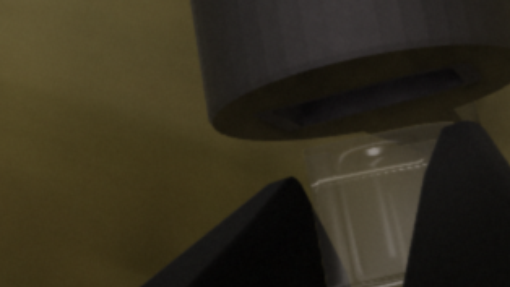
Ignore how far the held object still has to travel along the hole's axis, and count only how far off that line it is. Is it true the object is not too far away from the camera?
No
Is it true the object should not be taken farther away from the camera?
Yes
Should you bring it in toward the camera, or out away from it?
In toward the camera
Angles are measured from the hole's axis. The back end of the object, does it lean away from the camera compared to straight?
No
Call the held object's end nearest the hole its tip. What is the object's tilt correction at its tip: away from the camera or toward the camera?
The tip needs 16° toward the camera.
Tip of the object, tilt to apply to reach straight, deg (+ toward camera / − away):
16°
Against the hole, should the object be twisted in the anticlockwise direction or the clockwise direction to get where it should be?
anticlockwise
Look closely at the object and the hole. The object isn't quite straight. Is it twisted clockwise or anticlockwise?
clockwise
